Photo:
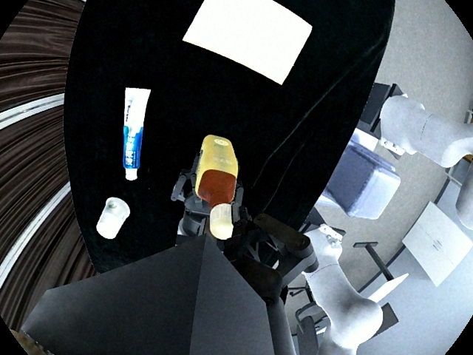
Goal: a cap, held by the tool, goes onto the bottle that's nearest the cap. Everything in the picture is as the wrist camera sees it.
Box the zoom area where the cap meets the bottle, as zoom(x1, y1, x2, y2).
zoom(160, 160, 260, 260)
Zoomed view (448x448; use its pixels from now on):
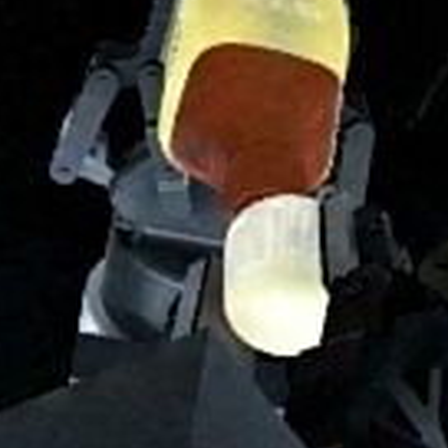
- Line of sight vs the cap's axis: 35.0°
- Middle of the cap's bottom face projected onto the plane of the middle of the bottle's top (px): [284, 203]
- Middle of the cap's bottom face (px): [289, 245]
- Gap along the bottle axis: 17.0 mm
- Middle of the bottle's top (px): [268, 223]

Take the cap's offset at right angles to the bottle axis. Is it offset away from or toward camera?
Toward

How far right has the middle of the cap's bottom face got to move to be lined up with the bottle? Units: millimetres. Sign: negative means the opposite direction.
-4.9
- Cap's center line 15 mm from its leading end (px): [290, 281]

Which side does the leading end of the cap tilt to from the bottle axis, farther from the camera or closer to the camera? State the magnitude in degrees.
6.1° farther
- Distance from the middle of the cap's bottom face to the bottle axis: 7.9 mm
